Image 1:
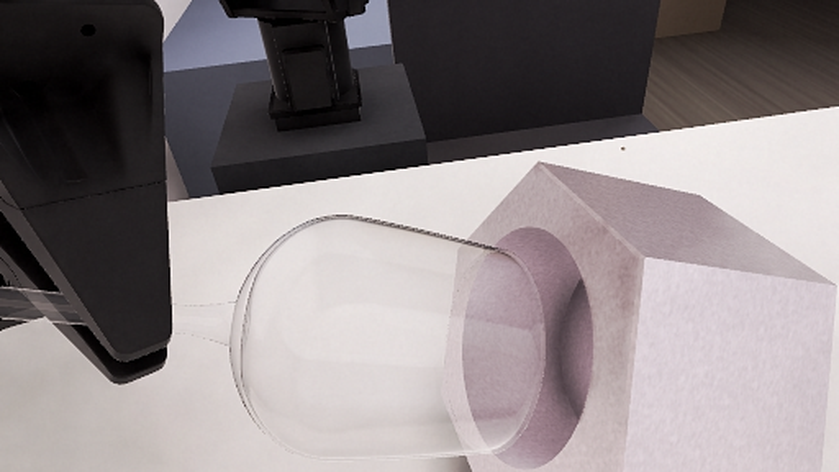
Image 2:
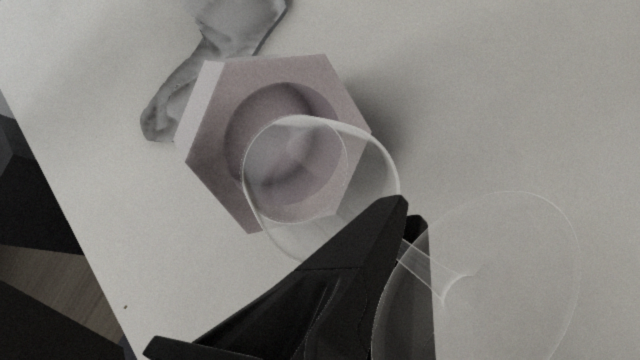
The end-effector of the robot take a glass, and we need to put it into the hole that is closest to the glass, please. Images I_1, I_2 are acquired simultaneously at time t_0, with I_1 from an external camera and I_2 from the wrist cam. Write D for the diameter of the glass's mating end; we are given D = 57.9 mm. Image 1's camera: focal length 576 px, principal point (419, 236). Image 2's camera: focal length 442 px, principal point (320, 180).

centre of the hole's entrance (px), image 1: (515, 343)
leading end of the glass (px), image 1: (488, 347)
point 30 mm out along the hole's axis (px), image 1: (405, 335)
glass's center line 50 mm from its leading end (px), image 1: (306, 331)
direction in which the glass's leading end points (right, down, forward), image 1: [0.92, 0.15, 0.36]
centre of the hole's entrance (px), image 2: (285, 146)
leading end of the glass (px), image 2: (295, 169)
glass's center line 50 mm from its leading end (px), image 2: (336, 201)
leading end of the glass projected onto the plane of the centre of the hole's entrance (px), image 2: (294, 169)
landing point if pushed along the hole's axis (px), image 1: (490, 347)
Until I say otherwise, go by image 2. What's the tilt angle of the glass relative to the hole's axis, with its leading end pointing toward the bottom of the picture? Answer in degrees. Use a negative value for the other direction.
-0.4
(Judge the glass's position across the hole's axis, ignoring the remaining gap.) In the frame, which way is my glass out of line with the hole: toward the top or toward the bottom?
bottom
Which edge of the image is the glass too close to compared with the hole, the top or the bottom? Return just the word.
bottom
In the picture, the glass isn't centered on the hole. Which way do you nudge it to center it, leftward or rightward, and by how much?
Leftward, 4.3 mm
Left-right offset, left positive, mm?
-4.3 mm
